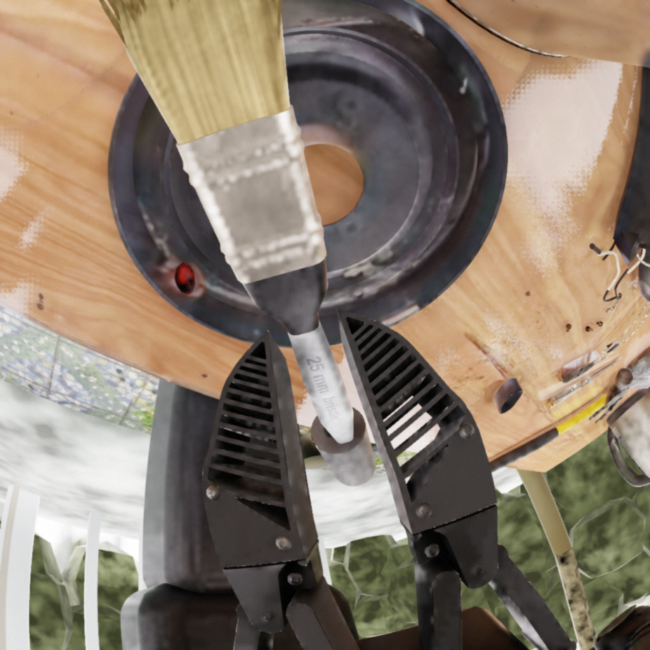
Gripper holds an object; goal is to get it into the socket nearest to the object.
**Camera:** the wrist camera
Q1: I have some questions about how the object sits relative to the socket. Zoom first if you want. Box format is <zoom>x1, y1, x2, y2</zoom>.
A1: <zoom>260, 350, 390, 480</zoom>
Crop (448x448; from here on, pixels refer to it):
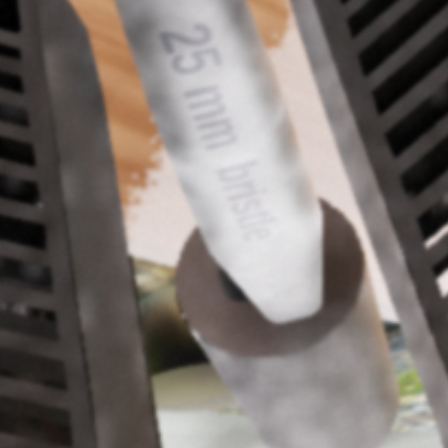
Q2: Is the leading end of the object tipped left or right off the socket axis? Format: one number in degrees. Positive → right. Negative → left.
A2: -1
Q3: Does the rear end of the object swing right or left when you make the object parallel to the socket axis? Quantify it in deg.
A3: 1° left
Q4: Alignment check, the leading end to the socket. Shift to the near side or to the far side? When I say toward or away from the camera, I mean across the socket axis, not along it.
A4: Far side
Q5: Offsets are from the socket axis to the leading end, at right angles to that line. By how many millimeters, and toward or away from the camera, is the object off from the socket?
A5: 8.4 mm toward the camera.
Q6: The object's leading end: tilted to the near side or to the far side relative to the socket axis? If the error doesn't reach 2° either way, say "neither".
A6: Far side
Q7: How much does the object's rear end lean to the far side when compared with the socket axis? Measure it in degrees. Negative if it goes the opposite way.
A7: -5
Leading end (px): [291, 301]
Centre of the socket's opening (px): [268, 270]
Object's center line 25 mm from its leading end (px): [268, 239]
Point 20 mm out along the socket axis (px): [242, 210]
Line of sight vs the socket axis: 28°
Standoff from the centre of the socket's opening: 3.4 mm
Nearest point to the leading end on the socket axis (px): [264, 260]
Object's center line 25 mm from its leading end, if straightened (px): [260, 225]
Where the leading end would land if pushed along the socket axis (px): [295, 310]
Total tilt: 6°
